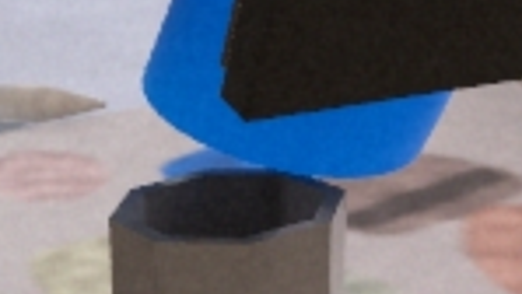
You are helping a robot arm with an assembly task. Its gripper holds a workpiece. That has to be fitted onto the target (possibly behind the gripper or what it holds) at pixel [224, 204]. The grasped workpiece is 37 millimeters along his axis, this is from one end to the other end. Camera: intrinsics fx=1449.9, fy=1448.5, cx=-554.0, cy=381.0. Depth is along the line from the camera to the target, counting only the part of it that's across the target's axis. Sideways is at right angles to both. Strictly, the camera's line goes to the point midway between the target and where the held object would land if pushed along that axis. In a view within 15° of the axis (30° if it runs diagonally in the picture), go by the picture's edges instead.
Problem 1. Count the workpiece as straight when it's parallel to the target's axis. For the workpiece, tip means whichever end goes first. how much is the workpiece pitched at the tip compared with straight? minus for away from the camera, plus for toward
-7°

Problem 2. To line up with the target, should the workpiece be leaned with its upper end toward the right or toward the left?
Its upper end should be leaned toward the left.

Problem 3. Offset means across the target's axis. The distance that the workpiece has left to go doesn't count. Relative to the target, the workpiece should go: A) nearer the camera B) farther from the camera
A

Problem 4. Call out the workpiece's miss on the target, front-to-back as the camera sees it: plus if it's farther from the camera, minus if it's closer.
+10.6 mm

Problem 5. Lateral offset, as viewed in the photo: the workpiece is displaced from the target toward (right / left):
Right

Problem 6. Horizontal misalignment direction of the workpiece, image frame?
right
